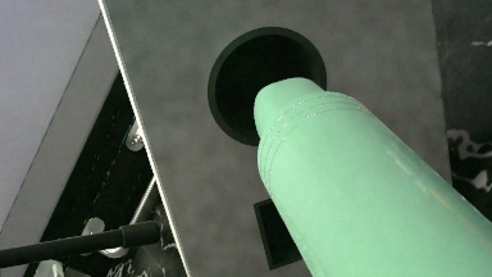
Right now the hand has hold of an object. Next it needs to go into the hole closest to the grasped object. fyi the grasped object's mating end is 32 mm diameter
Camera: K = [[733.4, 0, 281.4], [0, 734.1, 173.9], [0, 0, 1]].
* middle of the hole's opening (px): [268, 88]
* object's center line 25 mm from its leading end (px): [306, 135]
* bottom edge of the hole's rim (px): [269, 139]
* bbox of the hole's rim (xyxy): [215, 34, 319, 139]
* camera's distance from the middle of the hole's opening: 23.2 cm
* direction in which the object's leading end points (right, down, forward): [-0.26, -0.42, 0.87]
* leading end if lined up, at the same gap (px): [285, 106]
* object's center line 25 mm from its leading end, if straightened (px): [309, 132]
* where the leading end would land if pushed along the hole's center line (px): [265, 85]
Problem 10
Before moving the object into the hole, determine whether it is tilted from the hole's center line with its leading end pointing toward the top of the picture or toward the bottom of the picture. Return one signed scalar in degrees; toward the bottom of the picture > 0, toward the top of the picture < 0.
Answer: -1.4
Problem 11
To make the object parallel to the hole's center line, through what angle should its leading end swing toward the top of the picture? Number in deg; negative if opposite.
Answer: -1.4
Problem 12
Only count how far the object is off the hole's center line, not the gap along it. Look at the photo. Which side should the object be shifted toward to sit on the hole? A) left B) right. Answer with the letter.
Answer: B
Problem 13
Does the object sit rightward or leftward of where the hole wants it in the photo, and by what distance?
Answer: Leftward, 1 mm
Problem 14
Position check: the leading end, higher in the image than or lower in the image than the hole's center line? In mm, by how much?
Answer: higher, 1 mm
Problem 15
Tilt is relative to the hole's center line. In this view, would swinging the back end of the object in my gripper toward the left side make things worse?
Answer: Yes
